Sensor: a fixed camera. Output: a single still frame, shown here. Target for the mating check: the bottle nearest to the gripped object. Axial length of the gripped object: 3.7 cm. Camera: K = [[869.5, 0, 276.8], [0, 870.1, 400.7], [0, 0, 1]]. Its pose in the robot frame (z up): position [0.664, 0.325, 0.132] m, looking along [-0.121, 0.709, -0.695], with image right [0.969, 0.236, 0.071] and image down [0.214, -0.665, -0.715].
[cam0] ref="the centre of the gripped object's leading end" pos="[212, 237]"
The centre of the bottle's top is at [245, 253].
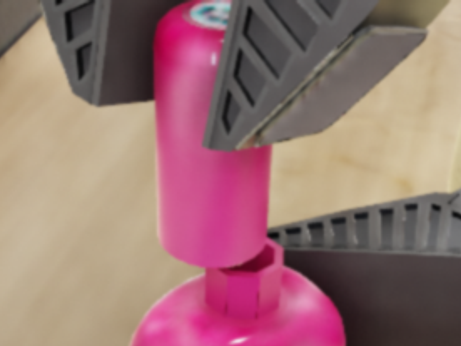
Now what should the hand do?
Shift the gripped object 0.006 m right and 0.002 m towards the camera. Then guide it straight on.
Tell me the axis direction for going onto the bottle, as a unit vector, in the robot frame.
[0.00, 0.00, -1.00]
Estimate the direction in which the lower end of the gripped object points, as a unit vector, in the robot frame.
[-0.01, 0.02, -1.00]
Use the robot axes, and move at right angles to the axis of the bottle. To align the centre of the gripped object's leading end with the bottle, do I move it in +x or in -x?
+x
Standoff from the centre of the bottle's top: 0.002 m
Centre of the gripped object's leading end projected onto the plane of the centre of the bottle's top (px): [212, 246]
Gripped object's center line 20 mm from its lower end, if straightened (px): [215, 124]
